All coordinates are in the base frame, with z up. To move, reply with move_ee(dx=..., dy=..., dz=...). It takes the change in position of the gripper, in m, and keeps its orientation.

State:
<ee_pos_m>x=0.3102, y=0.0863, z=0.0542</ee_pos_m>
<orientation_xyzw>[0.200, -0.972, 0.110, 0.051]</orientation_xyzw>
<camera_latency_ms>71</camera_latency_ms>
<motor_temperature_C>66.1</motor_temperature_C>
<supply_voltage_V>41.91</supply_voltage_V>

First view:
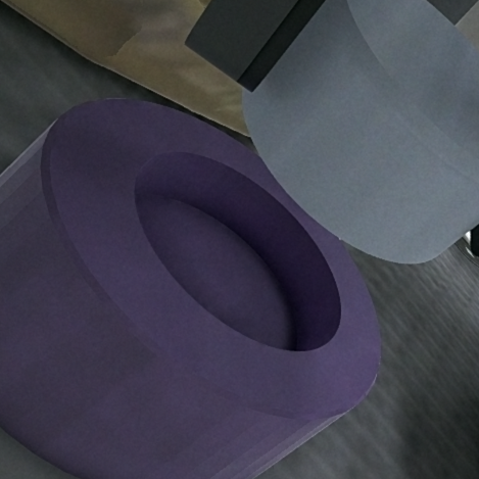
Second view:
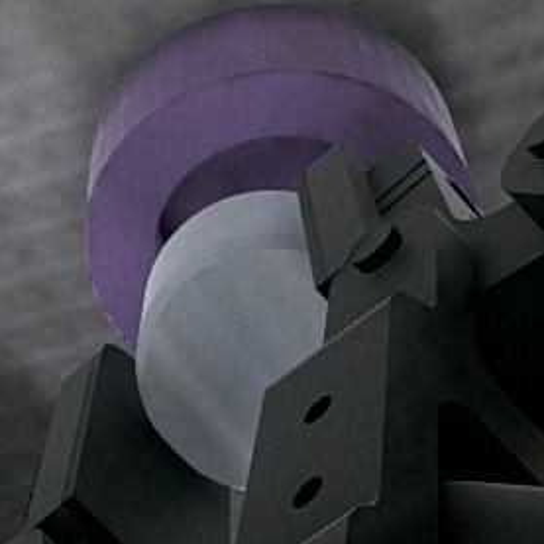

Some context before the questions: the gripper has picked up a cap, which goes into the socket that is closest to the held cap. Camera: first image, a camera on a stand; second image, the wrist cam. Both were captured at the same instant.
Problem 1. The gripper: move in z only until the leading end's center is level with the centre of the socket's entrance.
move_ee(dx=0.0000, dy=0.0000, dz=-0.0232)
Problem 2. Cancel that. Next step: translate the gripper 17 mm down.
move_ee(dx=0.0000, dy=0.0000, dz=-0.0170)
